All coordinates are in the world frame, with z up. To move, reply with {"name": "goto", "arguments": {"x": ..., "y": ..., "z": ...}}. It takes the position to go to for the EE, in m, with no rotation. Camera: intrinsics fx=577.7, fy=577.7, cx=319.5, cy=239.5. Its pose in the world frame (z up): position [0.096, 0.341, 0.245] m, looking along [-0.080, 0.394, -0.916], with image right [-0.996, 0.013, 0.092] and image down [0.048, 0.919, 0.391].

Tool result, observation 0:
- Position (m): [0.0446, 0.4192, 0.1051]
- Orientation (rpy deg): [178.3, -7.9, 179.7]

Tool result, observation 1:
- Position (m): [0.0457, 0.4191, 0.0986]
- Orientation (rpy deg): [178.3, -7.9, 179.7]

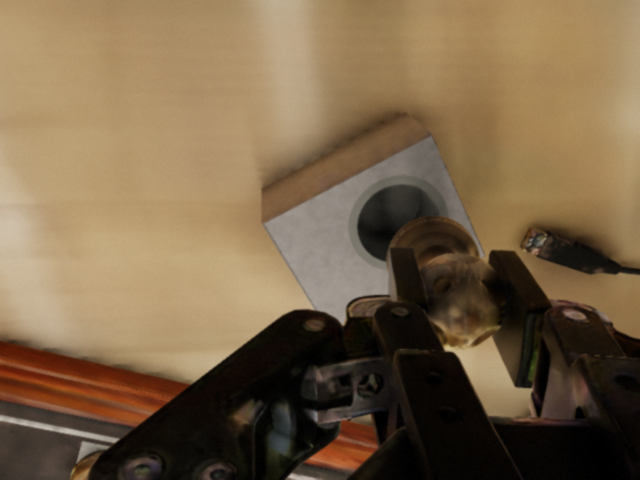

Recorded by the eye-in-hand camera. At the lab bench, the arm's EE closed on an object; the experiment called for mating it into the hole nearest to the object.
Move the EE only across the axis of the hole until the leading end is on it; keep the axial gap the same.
{"name": "goto", "arguments": {"x": 0.0518, "y": 0.4156, "z": 0.0986}}
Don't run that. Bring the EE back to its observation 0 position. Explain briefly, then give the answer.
Now at [0.0457, 0.4191, 0.0986]
Move by [-0.0011, 0.0001, 0.0065]
x: 0.0457 - 0.0011 = 0.0446
y: 0.4191 + 0.0001 = 0.4192
z: 0.0986 + 0.0065 = 0.1051
Final answer: {"name": "goto", "arguments": {"x": 0.0446, "y": 0.4192, "z": 0.1051}}
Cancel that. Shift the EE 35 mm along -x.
{"name": "goto", "arguments": {"x": 0.0107, "y": 0.4191, "z": 0.0986}}
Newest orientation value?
[178.3, -7.9, 179.7]
